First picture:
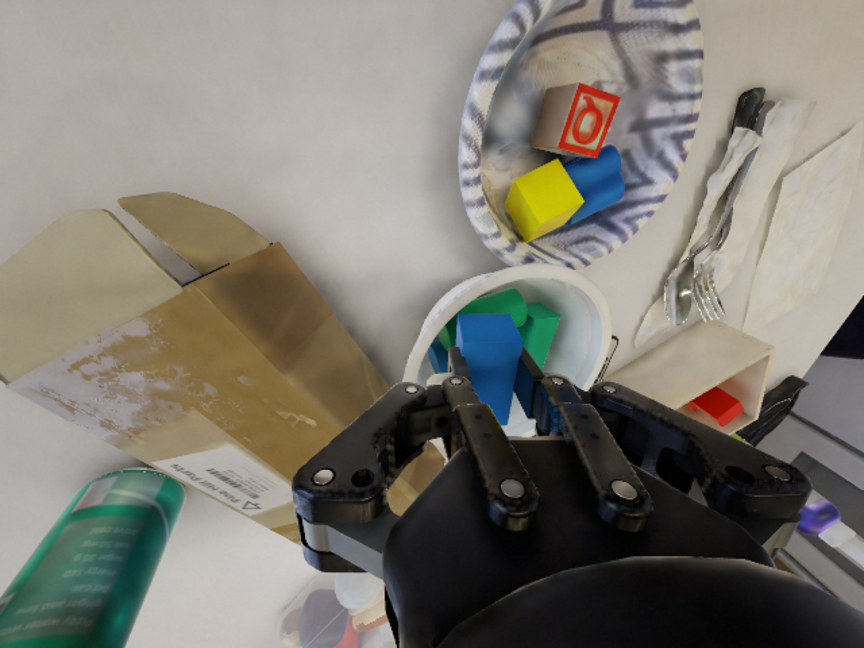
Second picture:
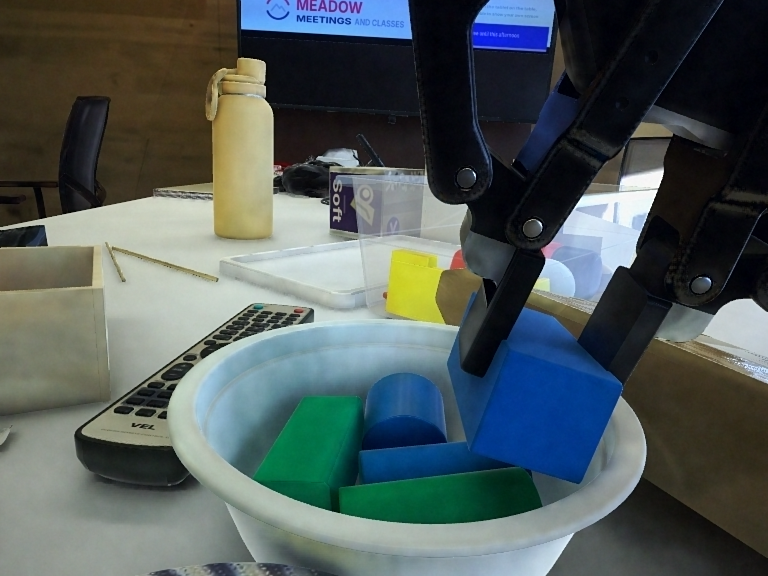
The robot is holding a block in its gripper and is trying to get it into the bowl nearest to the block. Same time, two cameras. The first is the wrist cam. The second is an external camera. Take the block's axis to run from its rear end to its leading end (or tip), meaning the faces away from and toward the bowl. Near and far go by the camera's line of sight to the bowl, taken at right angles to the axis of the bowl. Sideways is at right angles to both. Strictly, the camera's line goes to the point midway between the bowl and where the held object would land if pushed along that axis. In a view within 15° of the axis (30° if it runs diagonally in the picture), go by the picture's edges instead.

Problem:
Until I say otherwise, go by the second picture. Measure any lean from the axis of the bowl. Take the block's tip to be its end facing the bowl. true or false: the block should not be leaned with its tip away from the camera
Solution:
false

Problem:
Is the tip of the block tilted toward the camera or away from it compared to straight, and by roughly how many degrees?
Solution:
Toward the camera, 3°

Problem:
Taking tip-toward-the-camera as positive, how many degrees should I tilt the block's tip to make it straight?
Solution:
-3 degrees

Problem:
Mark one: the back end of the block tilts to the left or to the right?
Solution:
right

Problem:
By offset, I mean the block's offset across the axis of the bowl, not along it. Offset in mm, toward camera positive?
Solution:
18.8 mm

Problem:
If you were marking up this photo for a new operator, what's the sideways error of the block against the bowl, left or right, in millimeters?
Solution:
Right, 31.8 mm

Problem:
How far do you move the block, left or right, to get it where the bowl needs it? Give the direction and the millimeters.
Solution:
31.8 mm left

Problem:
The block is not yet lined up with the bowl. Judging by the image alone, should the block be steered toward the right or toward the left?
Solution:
Toward the left
